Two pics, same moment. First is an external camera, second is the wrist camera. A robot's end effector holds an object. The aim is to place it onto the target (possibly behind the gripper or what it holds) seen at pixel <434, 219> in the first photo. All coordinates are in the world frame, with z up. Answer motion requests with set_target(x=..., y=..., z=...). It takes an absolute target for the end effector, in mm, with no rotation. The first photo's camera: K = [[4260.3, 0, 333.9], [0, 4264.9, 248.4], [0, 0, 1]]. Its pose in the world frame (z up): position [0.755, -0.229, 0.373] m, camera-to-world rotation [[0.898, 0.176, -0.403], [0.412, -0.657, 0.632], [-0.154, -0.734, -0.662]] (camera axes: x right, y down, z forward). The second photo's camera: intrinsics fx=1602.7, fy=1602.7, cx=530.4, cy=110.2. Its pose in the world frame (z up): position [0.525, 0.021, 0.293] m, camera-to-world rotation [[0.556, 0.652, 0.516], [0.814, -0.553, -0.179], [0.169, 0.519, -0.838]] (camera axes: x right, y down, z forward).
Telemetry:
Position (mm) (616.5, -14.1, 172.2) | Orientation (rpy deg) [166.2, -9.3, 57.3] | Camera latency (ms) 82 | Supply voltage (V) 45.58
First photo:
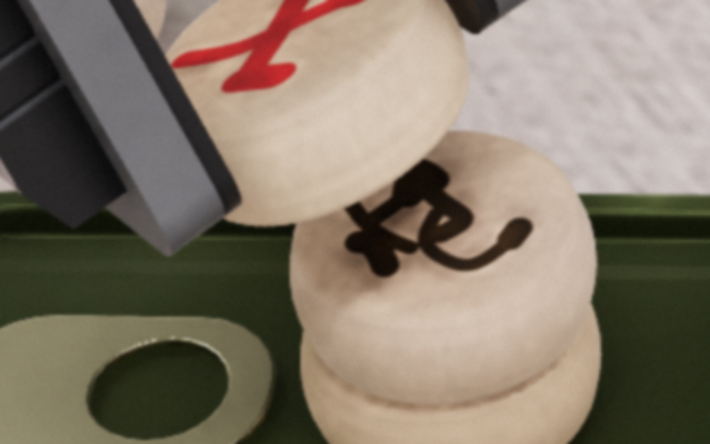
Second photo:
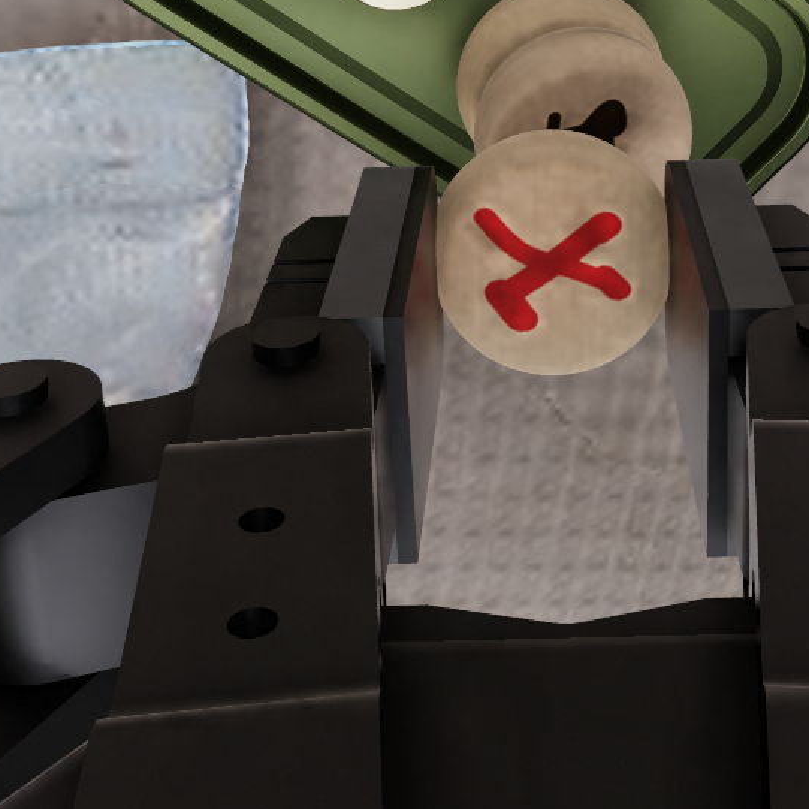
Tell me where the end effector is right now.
(616.5, -14.1, 172.2)
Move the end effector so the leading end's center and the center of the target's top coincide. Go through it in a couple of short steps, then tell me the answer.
Now at (616.5, -14.1, 172.2)
Move by (3.8, 5.8, -13.0)
x: 616.5 + 3.8 = 620.3
y: -14.1 + 5.8 = -8.3
z: 172.2 - 13.0 = 159.2
Final answer: set_target(x=620.3, y=-8.3, z=159.2)
